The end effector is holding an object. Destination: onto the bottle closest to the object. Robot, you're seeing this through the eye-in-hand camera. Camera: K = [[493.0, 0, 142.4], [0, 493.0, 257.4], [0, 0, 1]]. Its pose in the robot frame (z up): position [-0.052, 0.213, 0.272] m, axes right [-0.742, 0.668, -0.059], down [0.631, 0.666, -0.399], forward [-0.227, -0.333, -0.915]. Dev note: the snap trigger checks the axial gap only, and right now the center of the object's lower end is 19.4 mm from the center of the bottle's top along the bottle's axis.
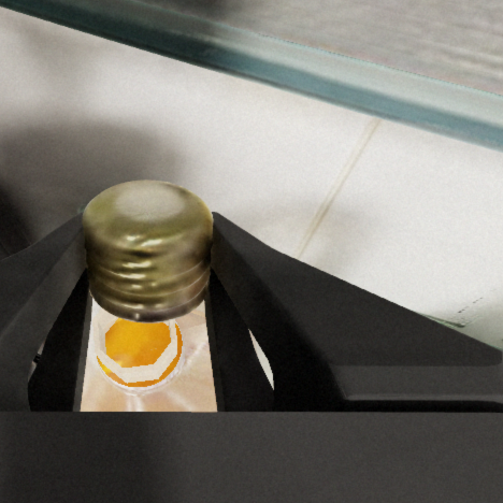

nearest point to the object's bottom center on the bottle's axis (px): (128, 307)
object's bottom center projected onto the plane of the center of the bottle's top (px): (152, 303)

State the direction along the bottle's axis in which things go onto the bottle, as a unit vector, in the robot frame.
[0.00, 0.00, -1.00]

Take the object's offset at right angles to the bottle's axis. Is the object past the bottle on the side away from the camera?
Yes
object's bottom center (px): (148, 277)

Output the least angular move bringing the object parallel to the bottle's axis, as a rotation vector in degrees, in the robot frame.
[-17, 19, 0]

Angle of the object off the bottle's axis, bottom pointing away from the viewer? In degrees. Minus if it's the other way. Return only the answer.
-24
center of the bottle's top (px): (134, 329)
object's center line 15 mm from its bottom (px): (149, 226)
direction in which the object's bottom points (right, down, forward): [0.00, 0.75, 0.66]

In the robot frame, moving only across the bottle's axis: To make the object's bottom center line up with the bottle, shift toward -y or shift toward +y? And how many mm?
+y, 2 mm
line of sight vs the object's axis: 47 degrees
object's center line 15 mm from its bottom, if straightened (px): (145, 250)

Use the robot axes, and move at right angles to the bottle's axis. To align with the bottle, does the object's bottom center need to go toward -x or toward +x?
+x

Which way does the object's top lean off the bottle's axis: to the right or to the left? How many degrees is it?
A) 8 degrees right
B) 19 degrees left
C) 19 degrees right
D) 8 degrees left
A
